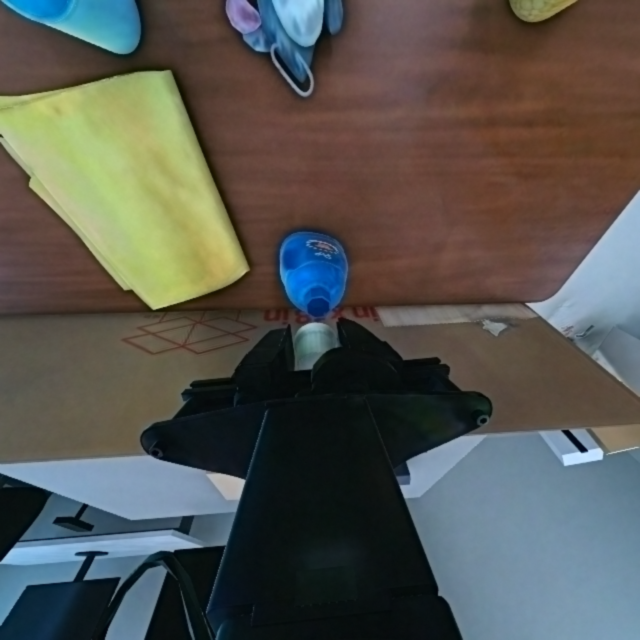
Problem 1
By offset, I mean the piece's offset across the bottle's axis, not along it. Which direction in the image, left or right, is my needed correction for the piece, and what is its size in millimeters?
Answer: Right, 4 mm

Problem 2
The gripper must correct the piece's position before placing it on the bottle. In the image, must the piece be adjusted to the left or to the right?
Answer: To the right

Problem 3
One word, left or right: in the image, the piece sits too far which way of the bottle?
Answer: left

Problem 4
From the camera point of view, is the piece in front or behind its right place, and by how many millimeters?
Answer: Behind, 2 mm

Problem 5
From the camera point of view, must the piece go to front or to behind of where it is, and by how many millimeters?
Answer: To front, 2 mm

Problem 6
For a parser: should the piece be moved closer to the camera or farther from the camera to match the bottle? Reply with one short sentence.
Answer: It should be moved closer to the camera.

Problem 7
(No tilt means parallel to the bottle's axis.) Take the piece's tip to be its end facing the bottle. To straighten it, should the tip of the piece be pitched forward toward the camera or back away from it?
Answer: The tip should be pitched forward toward the camera.

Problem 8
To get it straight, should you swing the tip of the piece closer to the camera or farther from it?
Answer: closer

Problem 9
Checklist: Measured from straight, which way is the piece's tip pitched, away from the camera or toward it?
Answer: The tip is pitched 5° away from the camera.
